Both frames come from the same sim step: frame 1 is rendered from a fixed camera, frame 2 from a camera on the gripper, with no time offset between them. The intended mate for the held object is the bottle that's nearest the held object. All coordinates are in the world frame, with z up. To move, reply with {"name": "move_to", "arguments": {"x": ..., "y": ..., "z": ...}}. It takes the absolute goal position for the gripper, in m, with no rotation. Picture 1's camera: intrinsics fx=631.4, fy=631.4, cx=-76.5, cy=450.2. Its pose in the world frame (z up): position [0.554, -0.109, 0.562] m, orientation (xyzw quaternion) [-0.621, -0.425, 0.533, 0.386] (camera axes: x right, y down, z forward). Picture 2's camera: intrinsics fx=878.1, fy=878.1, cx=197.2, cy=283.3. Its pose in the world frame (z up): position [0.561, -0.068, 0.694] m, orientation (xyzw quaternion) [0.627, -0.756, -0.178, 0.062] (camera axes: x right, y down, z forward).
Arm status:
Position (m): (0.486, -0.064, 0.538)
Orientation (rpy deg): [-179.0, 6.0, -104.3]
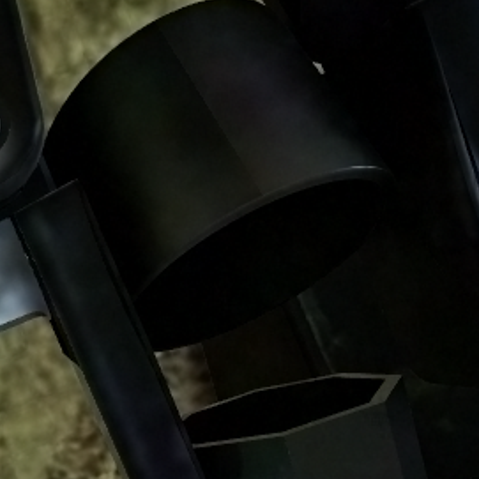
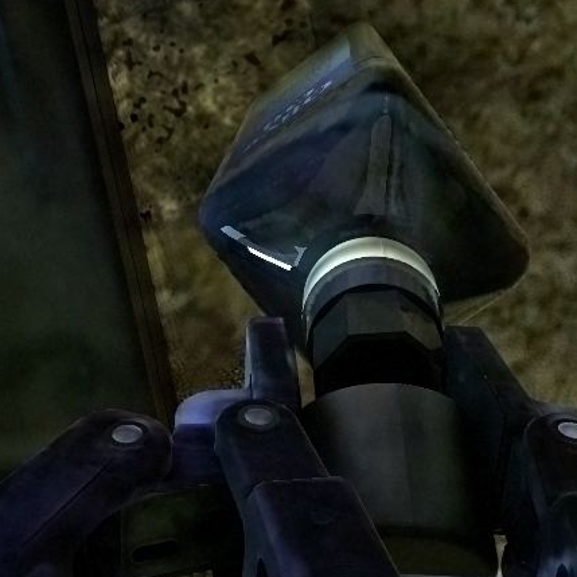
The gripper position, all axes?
(0.486, -0.064, 0.538)
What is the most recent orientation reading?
[-179.0, 6.0, -104.3]
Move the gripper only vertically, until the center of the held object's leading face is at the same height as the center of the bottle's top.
{"name": "move_to", "arguments": {"x": 0.486, "y": -0.064, "z": 0.522}}
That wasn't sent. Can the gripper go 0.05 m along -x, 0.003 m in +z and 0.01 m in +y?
{"name": "move_to", "arguments": {"x": 0.436, "y": -0.054, "z": 0.541}}
